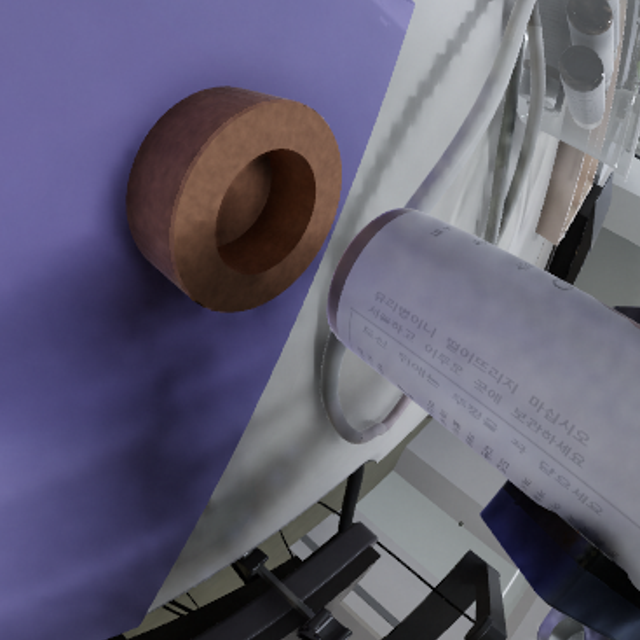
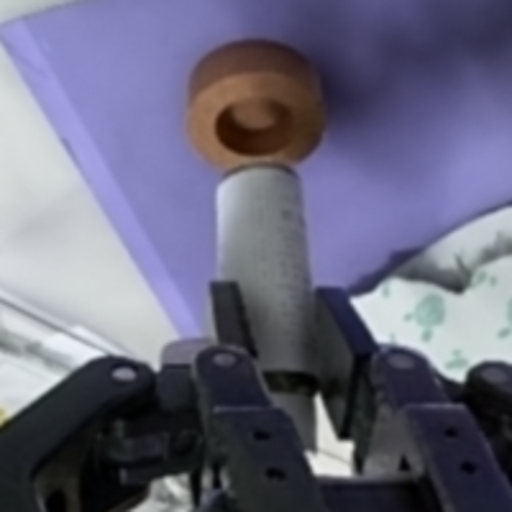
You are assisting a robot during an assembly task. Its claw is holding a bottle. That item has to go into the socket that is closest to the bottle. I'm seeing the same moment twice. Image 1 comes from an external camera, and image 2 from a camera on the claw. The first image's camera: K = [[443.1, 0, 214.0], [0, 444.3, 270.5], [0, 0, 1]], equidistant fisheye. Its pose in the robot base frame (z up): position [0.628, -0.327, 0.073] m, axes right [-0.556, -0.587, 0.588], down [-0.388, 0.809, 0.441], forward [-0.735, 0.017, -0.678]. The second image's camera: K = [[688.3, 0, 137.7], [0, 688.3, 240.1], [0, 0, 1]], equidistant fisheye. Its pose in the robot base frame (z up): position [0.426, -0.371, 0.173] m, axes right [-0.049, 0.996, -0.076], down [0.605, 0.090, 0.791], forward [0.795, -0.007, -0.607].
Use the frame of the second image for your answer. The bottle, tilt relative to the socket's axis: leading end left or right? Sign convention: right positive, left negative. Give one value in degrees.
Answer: -1

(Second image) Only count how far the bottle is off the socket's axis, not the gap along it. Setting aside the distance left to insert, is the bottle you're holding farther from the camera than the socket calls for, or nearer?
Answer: Nearer

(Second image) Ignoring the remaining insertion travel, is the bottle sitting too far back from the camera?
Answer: No.

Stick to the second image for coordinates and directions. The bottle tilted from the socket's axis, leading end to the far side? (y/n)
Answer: No

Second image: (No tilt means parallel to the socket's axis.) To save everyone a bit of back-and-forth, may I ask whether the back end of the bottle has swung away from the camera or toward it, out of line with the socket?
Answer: Away

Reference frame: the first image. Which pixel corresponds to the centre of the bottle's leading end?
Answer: (377, 274)

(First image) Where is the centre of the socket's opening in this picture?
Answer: (270, 214)

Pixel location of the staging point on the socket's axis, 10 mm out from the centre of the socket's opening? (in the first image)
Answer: (308, 235)

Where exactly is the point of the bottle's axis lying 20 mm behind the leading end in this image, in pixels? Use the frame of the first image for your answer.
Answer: (478, 338)

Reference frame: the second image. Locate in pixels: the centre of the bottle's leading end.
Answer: (259, 182)

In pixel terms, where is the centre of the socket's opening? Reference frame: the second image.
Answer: (256, 128)

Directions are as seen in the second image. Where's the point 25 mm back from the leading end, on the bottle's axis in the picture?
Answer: (264, 262)

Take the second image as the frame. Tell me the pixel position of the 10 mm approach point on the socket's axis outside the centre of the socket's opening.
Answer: (257, 151)

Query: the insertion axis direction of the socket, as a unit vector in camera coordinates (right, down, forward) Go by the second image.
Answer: [0.08, -0.79, 0.61]

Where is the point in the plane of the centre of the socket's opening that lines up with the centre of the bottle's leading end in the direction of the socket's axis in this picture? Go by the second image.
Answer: (256, 123)

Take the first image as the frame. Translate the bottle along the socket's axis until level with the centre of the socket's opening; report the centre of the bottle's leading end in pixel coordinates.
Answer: (275, 218)

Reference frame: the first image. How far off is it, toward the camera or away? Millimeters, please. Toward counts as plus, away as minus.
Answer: -2 mm

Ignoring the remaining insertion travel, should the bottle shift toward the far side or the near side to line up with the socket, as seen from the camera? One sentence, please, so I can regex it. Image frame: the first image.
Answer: It should shift toward the near side.
